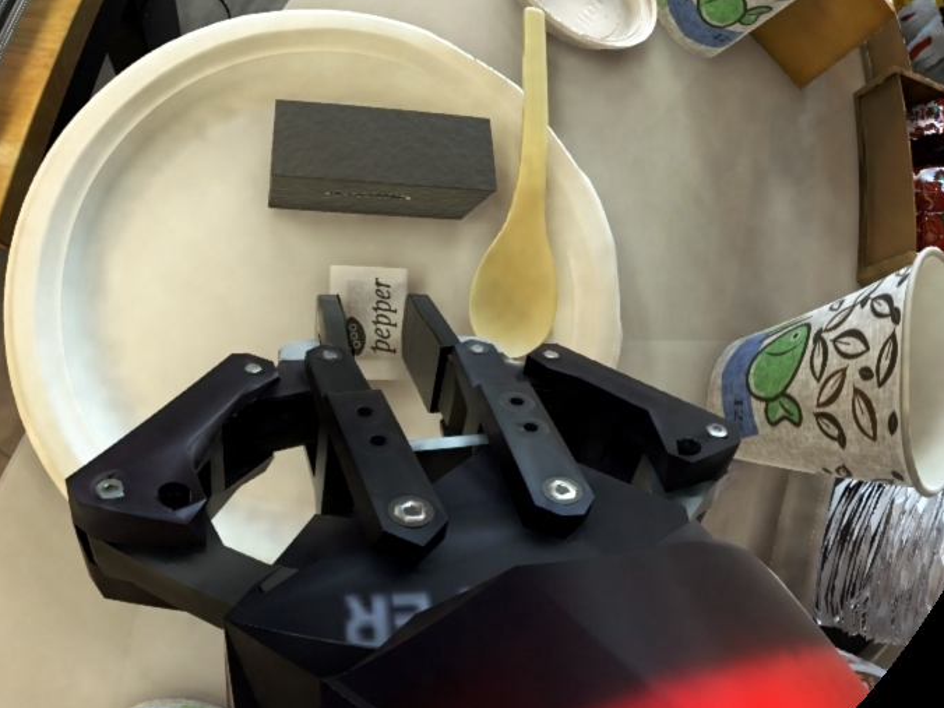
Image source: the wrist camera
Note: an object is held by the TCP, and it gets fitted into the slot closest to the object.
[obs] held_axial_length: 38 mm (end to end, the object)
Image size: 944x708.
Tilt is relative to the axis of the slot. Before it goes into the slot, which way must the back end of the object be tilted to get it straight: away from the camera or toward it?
The back end must be tilted 4° away from the camera.
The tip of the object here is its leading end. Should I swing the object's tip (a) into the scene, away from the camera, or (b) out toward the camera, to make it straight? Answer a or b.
b
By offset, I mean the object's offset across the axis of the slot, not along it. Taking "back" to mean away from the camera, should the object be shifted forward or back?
forward
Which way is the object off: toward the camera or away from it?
Away from the camera, 6.4 mm.
